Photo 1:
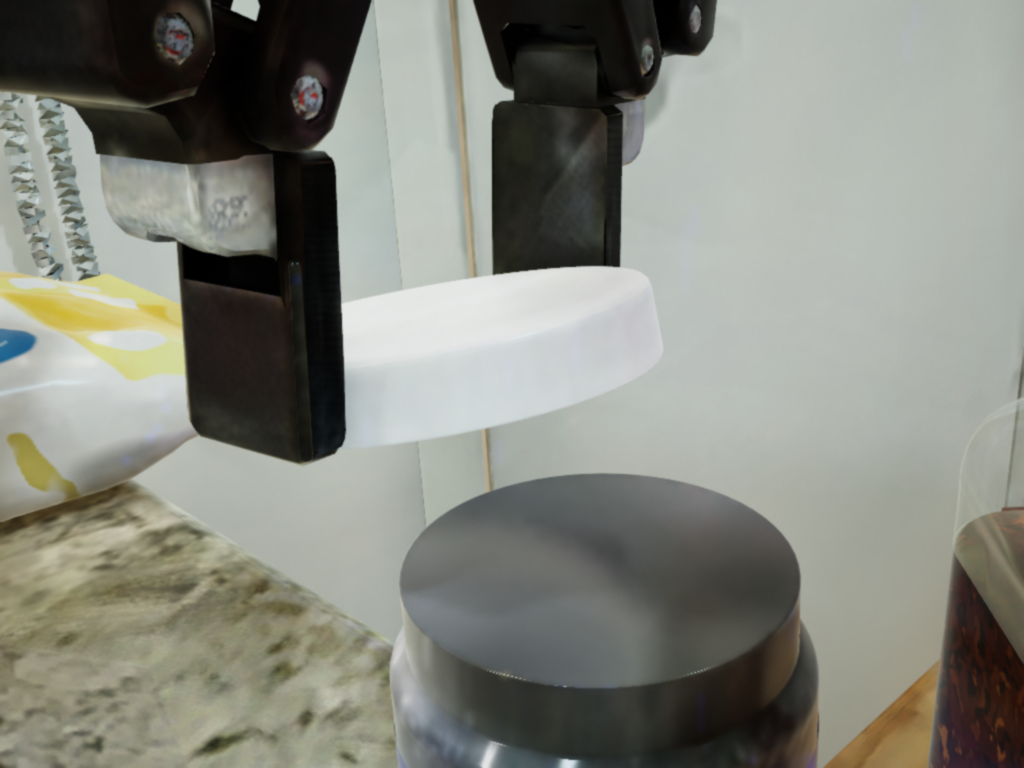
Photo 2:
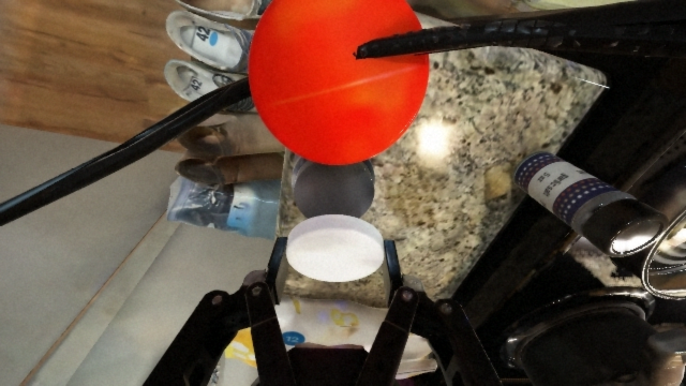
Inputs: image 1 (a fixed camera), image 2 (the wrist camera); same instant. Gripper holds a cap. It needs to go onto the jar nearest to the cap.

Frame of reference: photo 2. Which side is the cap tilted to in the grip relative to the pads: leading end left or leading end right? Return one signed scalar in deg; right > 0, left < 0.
0
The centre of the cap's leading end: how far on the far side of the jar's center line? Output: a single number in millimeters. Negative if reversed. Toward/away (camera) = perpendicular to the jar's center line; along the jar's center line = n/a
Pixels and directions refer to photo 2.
25.6
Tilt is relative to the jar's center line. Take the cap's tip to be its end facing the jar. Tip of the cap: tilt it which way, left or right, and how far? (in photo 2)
6° to the left
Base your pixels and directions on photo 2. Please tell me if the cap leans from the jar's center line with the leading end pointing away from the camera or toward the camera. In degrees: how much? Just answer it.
toward, 11°
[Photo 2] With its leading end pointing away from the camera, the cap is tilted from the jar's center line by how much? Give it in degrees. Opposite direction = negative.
-11
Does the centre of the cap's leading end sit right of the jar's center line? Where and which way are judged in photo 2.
no
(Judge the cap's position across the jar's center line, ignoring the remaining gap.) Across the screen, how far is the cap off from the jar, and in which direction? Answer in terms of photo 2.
2.5 mm to the left
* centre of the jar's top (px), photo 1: [596, 562]
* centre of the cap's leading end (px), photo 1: [446, 384]
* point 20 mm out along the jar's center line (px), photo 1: [592, 439]
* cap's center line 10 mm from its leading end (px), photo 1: [433, 319]
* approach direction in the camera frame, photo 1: [0.06, 0.92, 0.40]
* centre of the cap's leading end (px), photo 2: [335, 244]
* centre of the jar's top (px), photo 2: [334, 195]
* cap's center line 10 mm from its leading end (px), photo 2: [334, 257]
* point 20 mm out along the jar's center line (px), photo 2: [336, 212]
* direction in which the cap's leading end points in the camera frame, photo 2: [0.02, -0.71, 0.71]
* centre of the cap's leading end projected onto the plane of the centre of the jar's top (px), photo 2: [333, 223]
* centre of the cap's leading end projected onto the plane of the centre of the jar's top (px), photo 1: [457, 519]
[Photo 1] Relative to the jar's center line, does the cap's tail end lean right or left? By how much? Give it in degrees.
left, 6°
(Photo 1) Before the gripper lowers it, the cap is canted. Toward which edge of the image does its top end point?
Left
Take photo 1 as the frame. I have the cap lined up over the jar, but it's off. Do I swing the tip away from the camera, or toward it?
Away from the camera.
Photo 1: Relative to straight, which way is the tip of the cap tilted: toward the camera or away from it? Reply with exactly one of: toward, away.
toward
